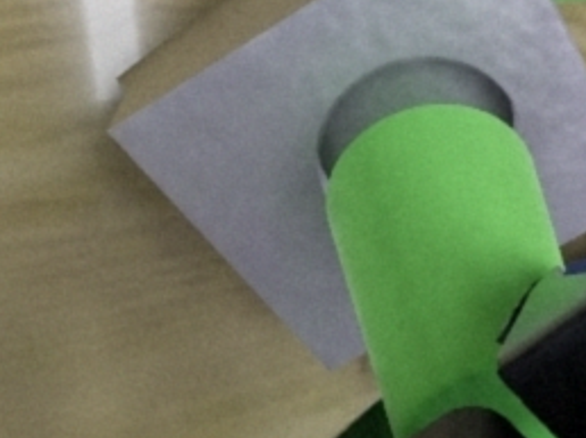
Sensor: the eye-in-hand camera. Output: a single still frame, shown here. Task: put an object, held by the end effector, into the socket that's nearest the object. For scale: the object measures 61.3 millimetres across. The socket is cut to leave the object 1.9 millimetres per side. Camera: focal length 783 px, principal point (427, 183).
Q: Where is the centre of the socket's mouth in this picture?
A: (421, 155)

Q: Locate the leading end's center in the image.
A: (432, 197)

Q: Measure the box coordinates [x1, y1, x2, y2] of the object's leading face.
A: [326, 104, 535, 278]

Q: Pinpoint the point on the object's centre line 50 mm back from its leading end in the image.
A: (468, 317)

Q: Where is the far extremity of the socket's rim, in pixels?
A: (444, 238)

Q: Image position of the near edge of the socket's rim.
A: (395, 60)

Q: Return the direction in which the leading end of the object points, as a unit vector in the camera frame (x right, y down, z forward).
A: [-0.17, -0.56, 0.81]

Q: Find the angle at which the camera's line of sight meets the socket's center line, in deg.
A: 28.3°

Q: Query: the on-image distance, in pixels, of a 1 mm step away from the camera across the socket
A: 2.8

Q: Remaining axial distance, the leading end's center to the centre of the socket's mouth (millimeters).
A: 21 mm

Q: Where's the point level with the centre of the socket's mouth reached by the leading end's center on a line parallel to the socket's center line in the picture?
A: (423, 163)

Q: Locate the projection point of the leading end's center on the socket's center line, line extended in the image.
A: (430, 189)

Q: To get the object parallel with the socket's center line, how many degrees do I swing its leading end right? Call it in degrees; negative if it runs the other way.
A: 0.8

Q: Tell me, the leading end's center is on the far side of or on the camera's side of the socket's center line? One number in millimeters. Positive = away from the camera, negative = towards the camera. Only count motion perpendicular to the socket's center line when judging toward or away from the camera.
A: 3

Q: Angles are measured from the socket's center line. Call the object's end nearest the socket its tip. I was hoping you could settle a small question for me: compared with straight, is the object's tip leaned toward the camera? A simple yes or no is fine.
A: Yes

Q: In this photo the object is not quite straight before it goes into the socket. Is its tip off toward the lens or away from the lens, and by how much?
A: Toward the lens, 5.2°
